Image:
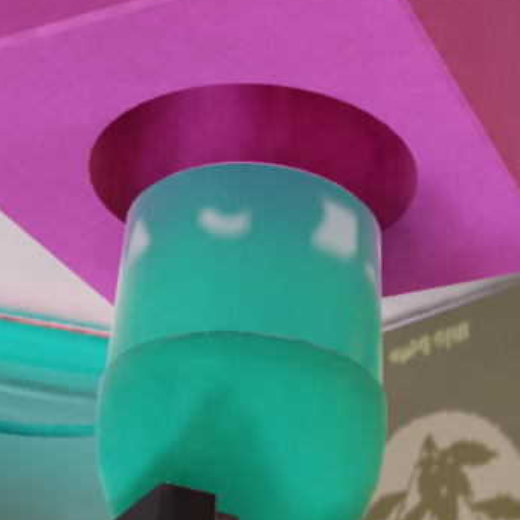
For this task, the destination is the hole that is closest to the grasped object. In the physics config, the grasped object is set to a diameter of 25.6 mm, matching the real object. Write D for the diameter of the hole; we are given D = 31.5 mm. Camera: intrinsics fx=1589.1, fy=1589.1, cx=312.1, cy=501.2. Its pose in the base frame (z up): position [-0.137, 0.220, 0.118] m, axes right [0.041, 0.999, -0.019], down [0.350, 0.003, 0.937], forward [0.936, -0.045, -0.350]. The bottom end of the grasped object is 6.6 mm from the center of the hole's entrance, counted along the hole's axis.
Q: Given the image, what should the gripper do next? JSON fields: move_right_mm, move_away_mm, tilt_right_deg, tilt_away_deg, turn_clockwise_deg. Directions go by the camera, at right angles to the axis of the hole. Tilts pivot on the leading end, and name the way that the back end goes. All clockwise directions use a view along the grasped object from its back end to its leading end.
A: {"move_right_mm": -0.2, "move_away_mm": 2.8, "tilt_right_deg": 1, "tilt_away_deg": 0, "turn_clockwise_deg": 0}

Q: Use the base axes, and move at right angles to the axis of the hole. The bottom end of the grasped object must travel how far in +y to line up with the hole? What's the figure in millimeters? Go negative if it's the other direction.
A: -0.5

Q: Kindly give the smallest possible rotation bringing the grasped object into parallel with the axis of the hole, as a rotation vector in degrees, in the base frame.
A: [-1, 0, 0]

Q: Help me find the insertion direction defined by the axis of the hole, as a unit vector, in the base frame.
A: [0.00, 0.00, -1.00]

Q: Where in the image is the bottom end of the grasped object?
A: (254, 226)

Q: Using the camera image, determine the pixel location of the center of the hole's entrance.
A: (253, 181)

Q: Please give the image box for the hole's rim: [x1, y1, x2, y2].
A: [88, 83, 417, 261]

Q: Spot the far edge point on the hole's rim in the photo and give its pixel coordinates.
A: (250, 261)

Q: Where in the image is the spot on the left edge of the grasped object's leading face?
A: (126, 218)

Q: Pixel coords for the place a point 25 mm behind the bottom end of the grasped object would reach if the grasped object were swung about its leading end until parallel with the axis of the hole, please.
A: (245, 477)

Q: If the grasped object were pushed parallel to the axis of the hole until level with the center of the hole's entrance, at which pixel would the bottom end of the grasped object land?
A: (256, 165)
